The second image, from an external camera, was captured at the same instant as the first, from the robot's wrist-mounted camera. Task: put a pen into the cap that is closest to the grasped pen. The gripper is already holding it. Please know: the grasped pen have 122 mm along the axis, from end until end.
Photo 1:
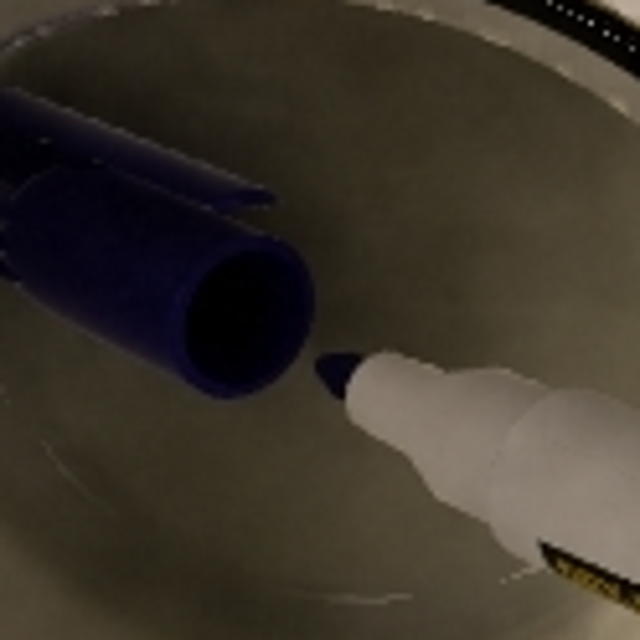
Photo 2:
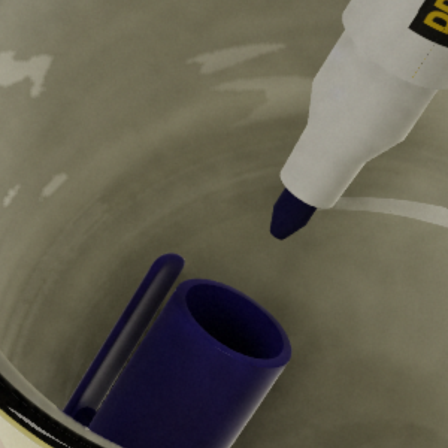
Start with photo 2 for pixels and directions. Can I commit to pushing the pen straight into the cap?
Not yet. Move the pen 2.2 mm away from the viewer. Then push it straight in.
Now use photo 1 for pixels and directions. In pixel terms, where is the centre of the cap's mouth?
[246, 318]
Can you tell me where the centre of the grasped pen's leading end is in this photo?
[320, 363]
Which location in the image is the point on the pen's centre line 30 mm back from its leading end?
[568, 478]
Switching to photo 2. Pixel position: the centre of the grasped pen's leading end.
[275, 237]
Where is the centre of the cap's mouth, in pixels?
[234, 321]
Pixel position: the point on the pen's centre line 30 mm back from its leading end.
[406, 37]
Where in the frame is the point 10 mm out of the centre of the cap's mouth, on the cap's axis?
[277, 257]
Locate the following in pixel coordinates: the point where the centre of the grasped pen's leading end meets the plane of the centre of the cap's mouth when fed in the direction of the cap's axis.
[219, 321]
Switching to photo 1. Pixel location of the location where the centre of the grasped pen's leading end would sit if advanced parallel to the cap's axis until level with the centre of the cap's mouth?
[222, 316]
